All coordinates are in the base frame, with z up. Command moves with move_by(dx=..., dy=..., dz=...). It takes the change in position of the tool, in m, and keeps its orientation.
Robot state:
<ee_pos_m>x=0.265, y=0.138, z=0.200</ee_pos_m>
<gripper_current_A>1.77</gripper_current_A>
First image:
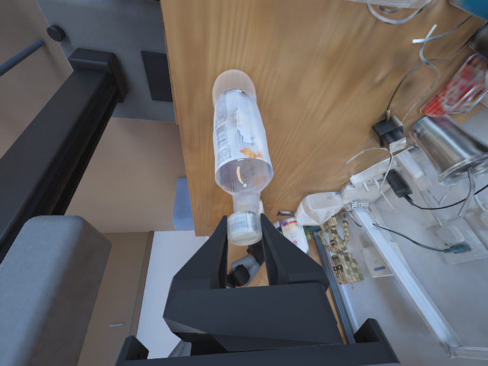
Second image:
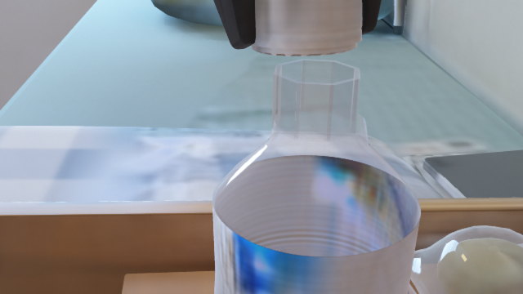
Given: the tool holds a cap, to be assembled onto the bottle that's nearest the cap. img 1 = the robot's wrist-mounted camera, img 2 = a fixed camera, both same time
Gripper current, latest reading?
1.77 A
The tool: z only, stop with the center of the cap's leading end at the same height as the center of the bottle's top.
move_by(dx=0.000, dy=0.000, dz=-0.007)
